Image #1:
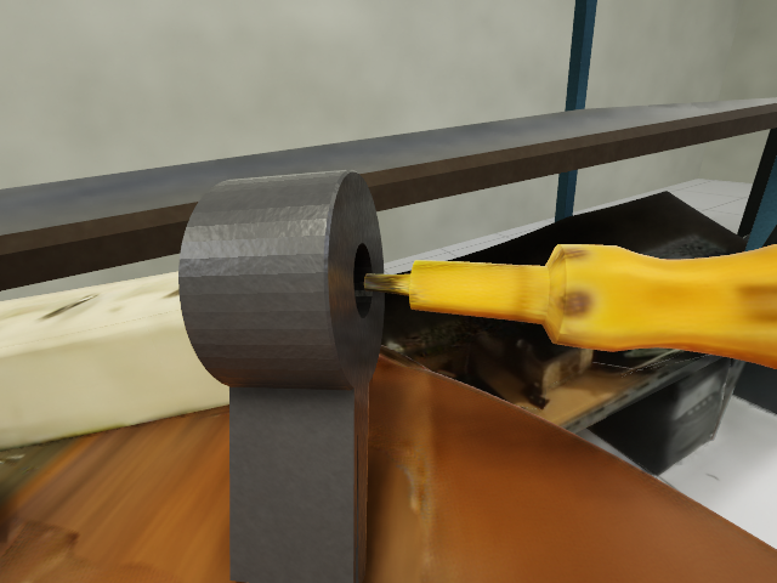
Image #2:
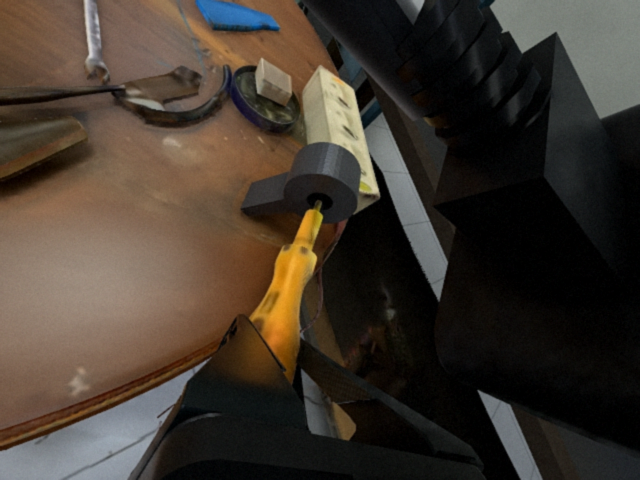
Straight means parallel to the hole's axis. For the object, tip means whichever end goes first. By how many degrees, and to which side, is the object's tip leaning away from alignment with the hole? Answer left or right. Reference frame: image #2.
6 degrees, right
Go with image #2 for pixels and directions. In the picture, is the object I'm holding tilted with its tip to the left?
No
